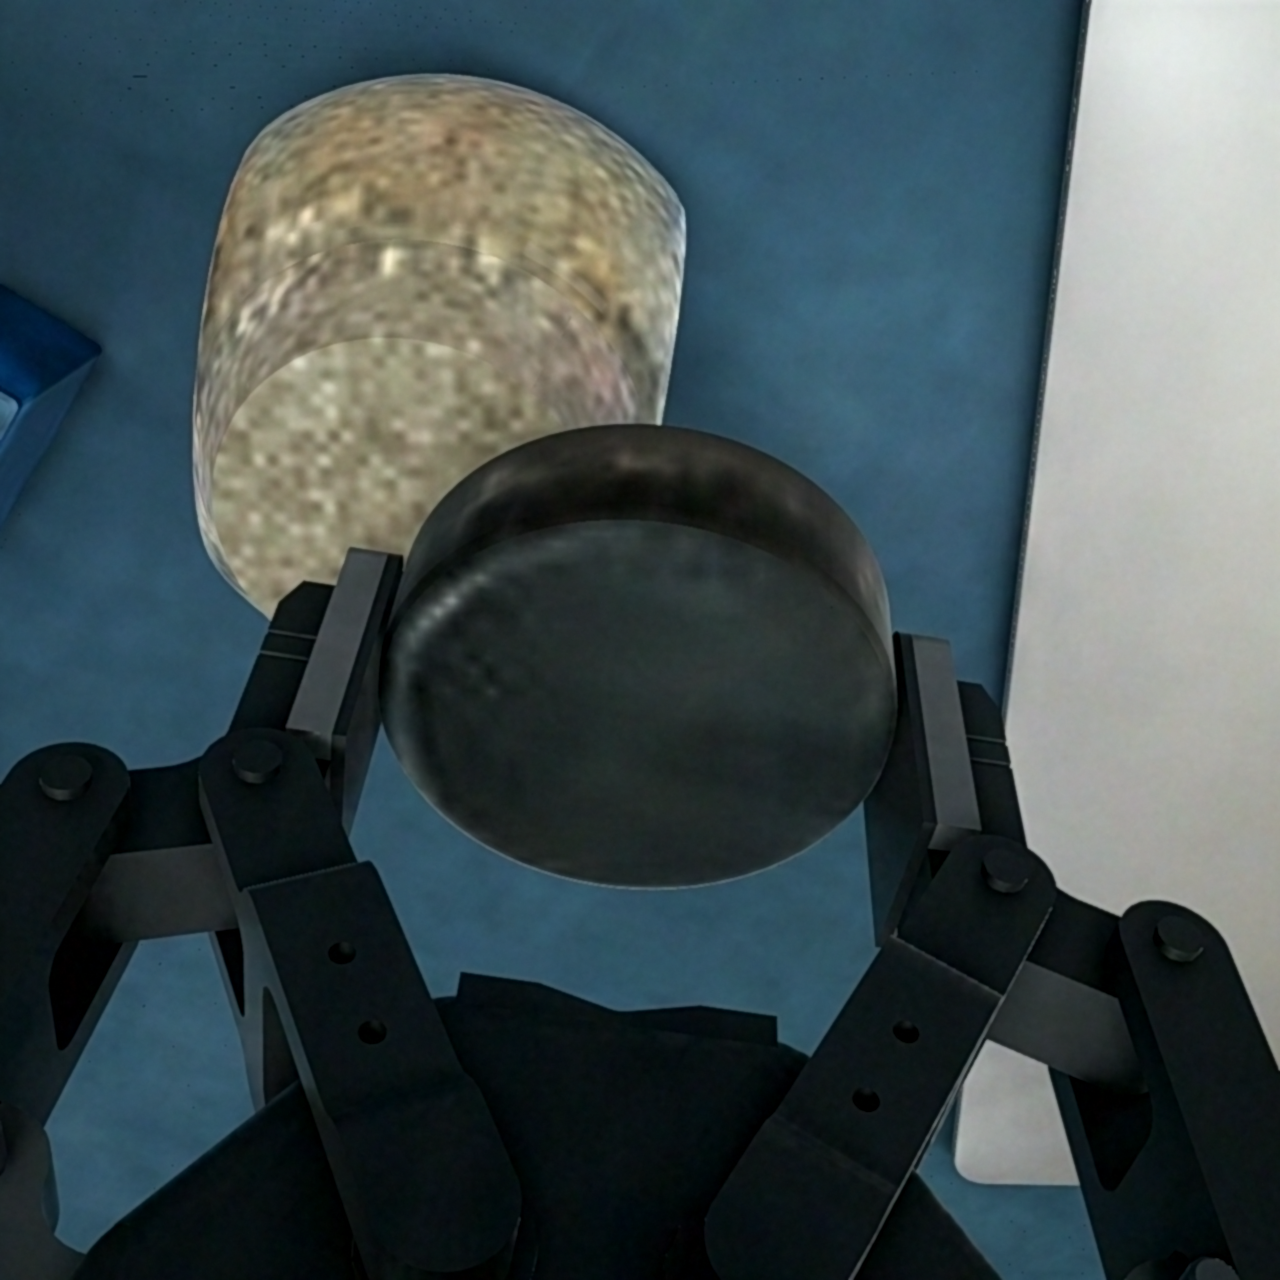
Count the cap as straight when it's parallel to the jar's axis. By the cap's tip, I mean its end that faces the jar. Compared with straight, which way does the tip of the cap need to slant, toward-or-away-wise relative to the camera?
Away from the camera

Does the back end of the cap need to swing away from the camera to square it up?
No

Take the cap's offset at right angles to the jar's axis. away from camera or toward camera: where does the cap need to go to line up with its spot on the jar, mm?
toward camera, 1 mm

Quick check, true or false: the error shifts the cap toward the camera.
False

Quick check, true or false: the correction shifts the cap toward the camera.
True

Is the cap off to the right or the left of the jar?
It's off to the right.

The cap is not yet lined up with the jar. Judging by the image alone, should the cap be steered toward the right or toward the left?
Toward the left

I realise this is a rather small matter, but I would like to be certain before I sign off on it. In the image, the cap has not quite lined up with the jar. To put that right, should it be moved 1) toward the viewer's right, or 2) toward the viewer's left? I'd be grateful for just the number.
2
